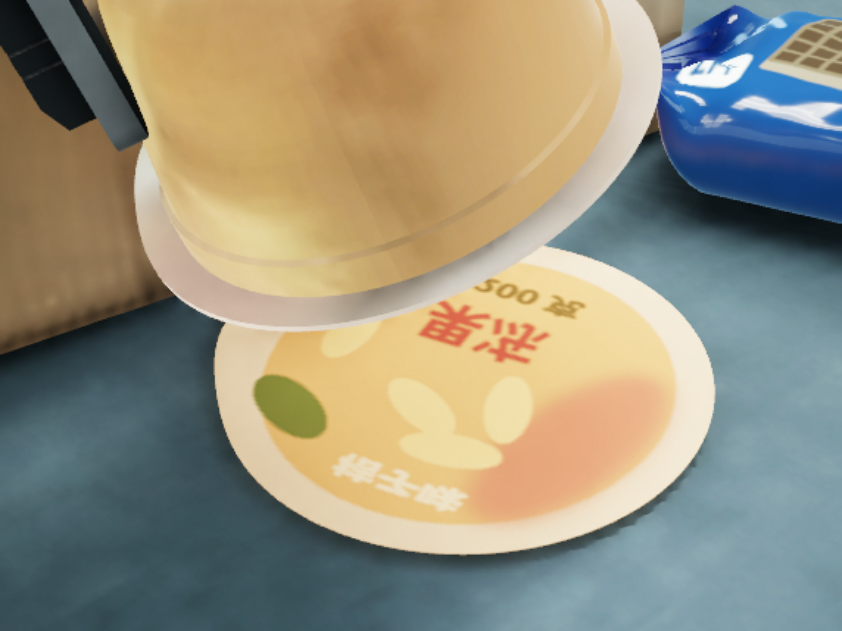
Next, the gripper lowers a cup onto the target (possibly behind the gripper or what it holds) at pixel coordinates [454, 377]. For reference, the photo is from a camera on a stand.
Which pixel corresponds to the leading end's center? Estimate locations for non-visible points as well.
(381, 130)

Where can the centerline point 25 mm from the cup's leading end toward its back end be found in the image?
(321, 5)

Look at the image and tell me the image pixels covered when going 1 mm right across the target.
5.6

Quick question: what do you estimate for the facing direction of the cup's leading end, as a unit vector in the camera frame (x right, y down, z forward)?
[0.34, 0.68, 0.65]

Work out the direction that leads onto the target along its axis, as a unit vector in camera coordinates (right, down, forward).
[0.03, 0.78, 0.62]

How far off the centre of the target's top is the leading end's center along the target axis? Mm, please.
53.5 mm

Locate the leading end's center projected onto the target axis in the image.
(445, 120)

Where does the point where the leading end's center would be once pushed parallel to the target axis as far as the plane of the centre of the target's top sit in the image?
(396, 388)

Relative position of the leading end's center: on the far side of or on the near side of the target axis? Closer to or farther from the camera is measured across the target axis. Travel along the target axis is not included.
Near side

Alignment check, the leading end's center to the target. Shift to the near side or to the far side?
Far side

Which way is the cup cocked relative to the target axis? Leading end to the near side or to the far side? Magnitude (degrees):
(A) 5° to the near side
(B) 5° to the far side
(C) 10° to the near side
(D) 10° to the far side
B

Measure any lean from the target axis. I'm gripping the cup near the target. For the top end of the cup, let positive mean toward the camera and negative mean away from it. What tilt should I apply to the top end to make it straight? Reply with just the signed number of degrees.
-5

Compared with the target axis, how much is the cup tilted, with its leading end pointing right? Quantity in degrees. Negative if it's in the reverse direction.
+18

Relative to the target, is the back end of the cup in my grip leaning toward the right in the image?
No
